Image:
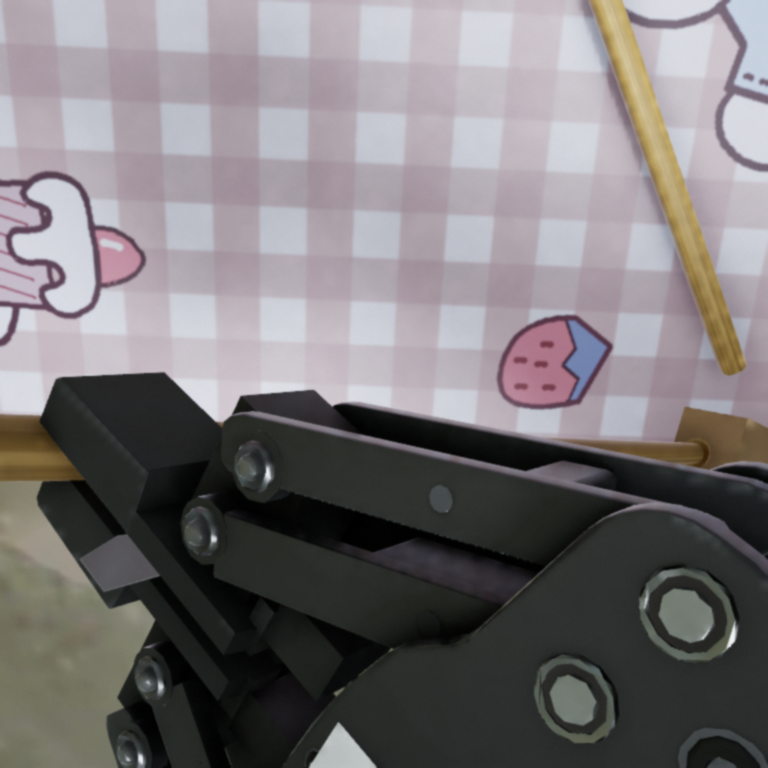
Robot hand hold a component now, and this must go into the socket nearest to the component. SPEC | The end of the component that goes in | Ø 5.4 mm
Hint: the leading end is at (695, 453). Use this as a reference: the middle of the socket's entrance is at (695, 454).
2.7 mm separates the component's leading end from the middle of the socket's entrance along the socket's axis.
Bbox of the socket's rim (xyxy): [681, 439, 708, 468]
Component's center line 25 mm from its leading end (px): (644, 453)
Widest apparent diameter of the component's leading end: 20 px
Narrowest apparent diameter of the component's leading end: 19 px
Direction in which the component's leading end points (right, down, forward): [0.72, 0.06, 0.69]
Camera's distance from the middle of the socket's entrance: 23.2 cm
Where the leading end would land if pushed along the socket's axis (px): (701, 455)
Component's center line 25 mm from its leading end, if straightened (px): (640, 428)
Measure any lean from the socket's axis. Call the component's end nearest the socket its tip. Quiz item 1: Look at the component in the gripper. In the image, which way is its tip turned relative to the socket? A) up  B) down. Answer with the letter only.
A
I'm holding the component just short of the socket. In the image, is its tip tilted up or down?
Up
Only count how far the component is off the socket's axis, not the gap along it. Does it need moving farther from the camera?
Yes.
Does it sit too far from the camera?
No.
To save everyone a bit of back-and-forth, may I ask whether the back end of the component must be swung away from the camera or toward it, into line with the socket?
Away
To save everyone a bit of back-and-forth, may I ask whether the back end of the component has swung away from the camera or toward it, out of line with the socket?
Toward
